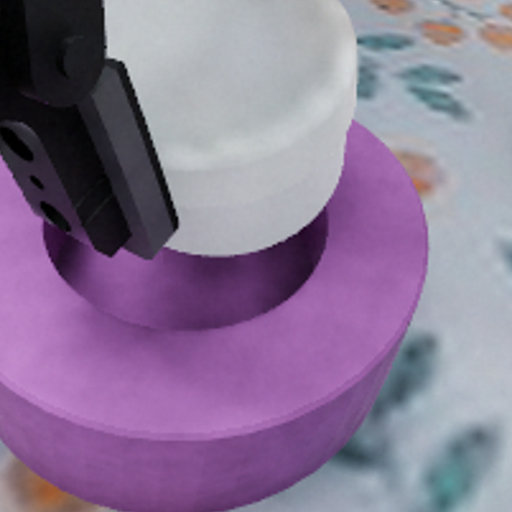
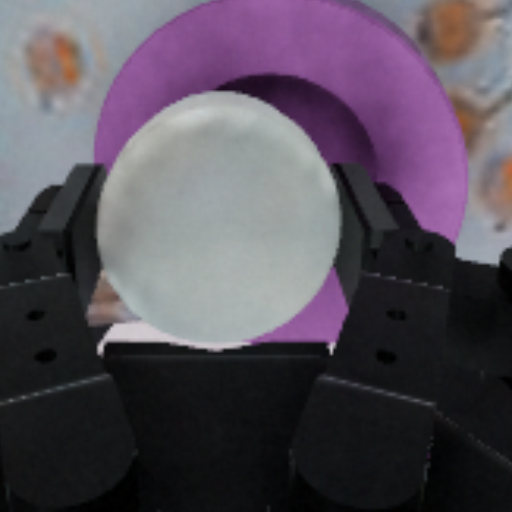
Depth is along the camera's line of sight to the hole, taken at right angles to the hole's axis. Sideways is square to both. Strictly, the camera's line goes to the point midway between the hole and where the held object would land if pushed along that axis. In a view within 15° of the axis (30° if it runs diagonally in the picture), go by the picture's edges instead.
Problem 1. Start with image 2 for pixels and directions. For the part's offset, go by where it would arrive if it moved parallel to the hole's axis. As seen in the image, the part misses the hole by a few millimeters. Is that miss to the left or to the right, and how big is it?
To the left, 11.0 mm
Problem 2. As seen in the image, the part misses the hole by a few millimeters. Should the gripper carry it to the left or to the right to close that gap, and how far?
To the right, 11.0 mm
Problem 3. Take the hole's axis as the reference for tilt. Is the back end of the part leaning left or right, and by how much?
Right, 11°
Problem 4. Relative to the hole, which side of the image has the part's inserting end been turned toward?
Left
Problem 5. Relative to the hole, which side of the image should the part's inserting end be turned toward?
Right
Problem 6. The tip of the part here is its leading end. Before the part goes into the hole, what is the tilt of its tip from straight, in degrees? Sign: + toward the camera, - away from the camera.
-6°
